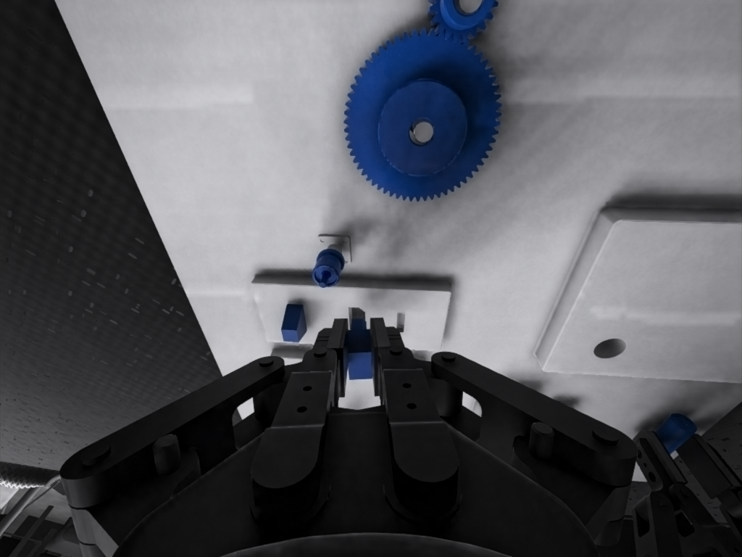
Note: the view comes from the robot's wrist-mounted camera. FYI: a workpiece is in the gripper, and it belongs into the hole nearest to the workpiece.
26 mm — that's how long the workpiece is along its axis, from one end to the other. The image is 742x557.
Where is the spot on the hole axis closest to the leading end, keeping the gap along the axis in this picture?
(354, 335)
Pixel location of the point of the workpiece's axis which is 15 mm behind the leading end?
(359, 349)
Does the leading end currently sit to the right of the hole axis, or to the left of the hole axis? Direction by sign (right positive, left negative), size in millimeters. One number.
+2.5
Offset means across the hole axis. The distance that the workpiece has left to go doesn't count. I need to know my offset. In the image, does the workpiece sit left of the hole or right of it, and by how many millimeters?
Right of it, 2.5 mm
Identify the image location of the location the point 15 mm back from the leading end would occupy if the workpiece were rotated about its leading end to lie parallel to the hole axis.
(356, 349)
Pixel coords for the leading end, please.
(359, 329)
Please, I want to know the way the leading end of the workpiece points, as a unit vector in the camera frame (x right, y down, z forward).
[-0.04, -0.59, 0.81]
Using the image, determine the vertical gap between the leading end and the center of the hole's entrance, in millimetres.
14.0
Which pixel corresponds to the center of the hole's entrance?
(356, 319)
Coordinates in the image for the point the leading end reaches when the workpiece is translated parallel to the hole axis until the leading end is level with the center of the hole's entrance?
(362, 313)
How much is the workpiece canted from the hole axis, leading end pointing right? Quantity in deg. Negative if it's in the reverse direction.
-7
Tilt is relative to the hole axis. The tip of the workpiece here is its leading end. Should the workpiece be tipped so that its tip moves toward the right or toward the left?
Its tip should move toward the right.
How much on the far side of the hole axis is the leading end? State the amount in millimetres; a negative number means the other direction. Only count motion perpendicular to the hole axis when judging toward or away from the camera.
-5.8
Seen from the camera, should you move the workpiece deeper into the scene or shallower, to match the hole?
Deeper
